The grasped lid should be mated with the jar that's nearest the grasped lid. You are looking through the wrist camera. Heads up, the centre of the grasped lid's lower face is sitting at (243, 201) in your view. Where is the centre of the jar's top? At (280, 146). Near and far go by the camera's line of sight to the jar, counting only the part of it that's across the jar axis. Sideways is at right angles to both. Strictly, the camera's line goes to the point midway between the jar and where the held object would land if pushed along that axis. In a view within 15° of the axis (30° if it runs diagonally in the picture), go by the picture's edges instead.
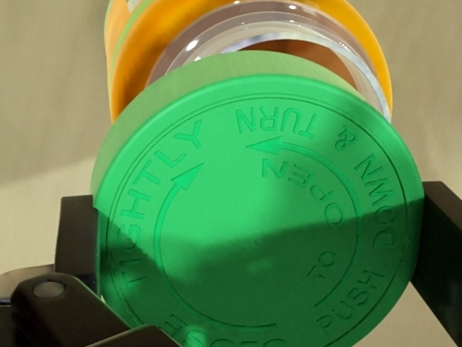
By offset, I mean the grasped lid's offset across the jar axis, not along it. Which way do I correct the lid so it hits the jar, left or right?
right
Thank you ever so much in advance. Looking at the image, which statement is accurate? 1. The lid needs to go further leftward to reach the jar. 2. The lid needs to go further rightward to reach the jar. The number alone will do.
2
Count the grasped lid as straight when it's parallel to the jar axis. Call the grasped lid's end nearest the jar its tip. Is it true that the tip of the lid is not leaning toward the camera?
No
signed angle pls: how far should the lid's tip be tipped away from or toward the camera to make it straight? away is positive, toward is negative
+1.8°
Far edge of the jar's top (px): (329, 236)
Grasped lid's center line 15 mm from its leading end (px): (256, 231)
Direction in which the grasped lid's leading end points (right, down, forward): [-0.06, -0.33, 0.94]
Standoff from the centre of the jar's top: 33.7 mm
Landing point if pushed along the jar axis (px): (221, 152)
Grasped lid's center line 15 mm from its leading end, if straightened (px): (256, 229)
